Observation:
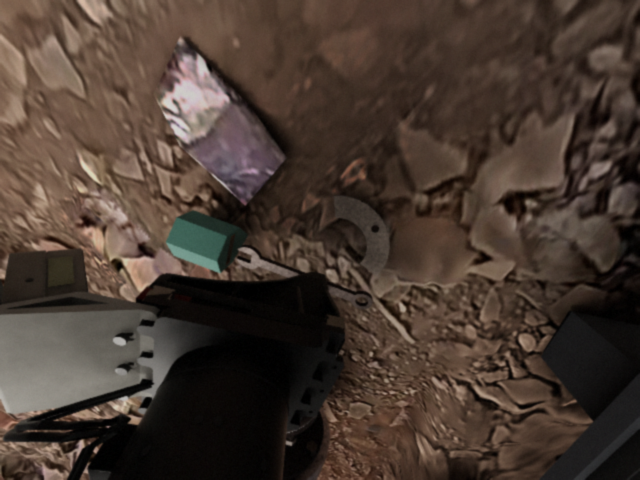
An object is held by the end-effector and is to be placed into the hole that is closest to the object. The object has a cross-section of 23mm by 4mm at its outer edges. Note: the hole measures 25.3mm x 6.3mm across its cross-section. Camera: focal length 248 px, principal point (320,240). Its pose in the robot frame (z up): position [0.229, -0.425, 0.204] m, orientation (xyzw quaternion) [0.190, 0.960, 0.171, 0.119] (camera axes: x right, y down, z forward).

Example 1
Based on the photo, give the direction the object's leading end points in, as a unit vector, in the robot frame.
[0.73, -0.68, 0.00]
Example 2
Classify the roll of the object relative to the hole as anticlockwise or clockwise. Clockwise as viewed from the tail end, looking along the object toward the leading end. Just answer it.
Anticlockwise
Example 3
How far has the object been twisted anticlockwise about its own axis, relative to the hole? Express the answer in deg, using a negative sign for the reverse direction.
11
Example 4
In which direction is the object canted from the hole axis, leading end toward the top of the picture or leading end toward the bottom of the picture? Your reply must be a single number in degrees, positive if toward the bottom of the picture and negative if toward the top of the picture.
0
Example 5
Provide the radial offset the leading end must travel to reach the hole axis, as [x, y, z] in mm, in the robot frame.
[-0.5, -0.5, 1.5]
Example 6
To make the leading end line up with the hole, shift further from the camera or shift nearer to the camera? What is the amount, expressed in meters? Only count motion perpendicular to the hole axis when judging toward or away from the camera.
Hard to tell from this view: probably between 0.008 m nearer and 0.003 m further. I'd look again from closer, or from another side.
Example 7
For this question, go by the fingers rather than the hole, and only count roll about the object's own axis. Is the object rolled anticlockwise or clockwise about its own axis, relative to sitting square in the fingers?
Anticlockwise
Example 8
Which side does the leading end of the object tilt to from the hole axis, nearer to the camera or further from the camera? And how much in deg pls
0°
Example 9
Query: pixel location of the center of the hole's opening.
(230,250)
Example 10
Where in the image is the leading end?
(237,252)
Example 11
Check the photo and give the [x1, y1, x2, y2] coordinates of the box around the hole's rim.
[226, 236, 234, 263]
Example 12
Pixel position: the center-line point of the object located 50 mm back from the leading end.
(291,273)
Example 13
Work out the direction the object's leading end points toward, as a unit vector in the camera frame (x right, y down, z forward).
[-0.94, -0.35, 0.02]
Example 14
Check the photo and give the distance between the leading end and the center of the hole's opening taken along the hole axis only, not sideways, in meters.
0.006 m
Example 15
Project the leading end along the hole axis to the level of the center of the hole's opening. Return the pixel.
(231,250)
